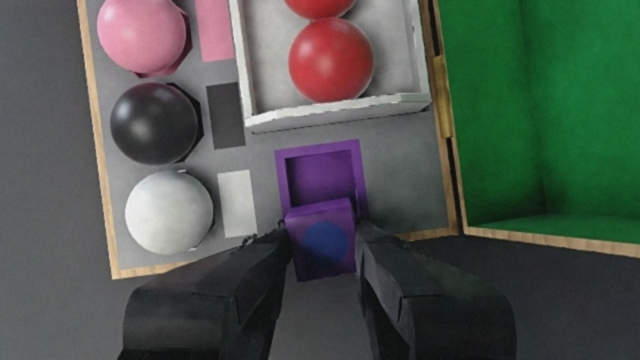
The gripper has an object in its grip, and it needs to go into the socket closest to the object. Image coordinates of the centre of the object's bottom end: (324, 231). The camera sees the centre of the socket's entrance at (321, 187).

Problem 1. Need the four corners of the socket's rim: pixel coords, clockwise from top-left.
(284, 157), (352, 150), (359, 216), (291, 224)
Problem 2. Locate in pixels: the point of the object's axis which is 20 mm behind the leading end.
(324, 243)
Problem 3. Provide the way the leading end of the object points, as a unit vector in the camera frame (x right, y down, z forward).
[0.02, -0.09, 1.00]
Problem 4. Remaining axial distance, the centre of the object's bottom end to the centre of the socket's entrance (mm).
Hard to tell from nearly end-on: probably 0 to 11 mm. A look from the side would settle it.
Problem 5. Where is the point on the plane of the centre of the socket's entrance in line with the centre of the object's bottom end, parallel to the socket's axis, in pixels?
(324, 231)
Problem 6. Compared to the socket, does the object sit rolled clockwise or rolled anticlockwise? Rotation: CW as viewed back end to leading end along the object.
Anticlockwise
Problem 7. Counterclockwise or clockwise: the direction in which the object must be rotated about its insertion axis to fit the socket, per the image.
clockwise
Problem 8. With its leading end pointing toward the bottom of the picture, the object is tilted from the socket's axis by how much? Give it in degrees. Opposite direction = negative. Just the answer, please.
-5.4
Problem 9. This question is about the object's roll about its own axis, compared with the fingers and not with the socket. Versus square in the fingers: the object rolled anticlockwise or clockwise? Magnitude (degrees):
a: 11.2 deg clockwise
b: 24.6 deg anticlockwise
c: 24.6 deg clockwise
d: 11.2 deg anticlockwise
d
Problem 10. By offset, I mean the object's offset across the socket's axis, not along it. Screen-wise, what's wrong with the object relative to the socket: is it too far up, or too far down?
It's too far down on the screen.
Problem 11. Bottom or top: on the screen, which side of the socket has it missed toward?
bottom
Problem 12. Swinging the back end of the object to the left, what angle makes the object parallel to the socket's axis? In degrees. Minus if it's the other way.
-0.2
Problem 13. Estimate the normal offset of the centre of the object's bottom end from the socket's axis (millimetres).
16.3 mm
